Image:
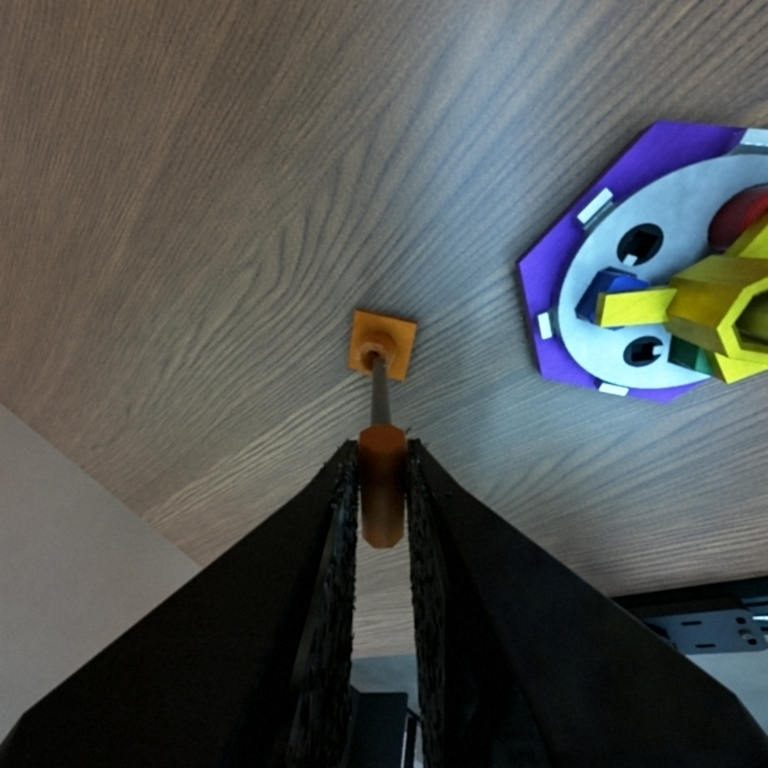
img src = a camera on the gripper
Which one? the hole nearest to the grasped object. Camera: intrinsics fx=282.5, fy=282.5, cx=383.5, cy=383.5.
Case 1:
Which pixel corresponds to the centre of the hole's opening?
(371, 360)

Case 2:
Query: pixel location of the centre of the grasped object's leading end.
(379, 362)

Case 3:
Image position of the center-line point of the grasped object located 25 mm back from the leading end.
(379, 376)

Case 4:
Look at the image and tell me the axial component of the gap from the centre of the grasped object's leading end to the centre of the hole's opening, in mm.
3

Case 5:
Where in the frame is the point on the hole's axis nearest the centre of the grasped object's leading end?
(370, 361)

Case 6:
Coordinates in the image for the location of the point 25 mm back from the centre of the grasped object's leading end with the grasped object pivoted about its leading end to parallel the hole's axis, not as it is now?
(370, 377)

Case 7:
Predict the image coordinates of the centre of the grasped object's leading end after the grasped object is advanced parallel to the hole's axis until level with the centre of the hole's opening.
(380, 360)

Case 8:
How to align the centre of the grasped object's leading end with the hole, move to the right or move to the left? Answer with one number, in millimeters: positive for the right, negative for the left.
-7

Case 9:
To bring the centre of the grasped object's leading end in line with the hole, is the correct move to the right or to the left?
left

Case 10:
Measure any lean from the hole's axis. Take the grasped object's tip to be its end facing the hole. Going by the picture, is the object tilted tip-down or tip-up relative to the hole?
tip-down

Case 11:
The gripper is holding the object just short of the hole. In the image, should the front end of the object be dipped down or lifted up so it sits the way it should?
up

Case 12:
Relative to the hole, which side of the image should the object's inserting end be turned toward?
Right
